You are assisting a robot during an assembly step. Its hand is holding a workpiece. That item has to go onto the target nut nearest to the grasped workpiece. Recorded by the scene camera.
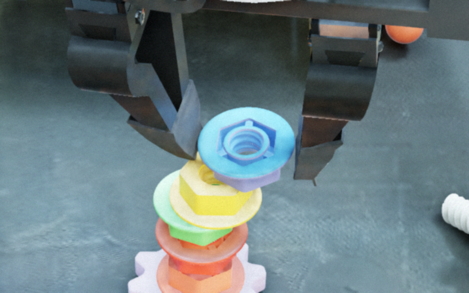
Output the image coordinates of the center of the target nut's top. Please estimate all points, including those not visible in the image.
(216, 172)
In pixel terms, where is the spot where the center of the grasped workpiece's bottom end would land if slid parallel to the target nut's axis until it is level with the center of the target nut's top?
(247, 171)
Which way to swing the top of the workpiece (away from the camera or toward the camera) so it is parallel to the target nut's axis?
Away
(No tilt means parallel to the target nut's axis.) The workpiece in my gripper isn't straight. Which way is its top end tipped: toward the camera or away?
Toward the camera.
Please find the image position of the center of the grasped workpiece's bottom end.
(247, 164)
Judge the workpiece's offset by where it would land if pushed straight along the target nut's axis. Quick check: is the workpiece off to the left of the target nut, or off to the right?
It's off to the right.
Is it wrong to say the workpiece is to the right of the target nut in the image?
No
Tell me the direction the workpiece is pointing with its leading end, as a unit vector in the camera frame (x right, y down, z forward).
[0.06, 0.68, 0.73]
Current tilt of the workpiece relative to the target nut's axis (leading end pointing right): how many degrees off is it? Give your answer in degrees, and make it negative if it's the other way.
5.0
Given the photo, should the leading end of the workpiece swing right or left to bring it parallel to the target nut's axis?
Left
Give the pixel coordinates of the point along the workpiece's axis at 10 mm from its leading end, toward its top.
(246, 145)
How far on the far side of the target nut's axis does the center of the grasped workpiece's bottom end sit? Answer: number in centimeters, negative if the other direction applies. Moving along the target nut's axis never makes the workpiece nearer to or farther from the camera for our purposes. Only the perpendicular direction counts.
0.14
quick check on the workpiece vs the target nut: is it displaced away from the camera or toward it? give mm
away from the camera, 1.4 mm
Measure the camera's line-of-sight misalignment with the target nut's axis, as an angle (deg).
47.0
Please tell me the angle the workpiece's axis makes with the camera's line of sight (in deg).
42.1
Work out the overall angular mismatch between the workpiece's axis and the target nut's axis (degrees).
7.4
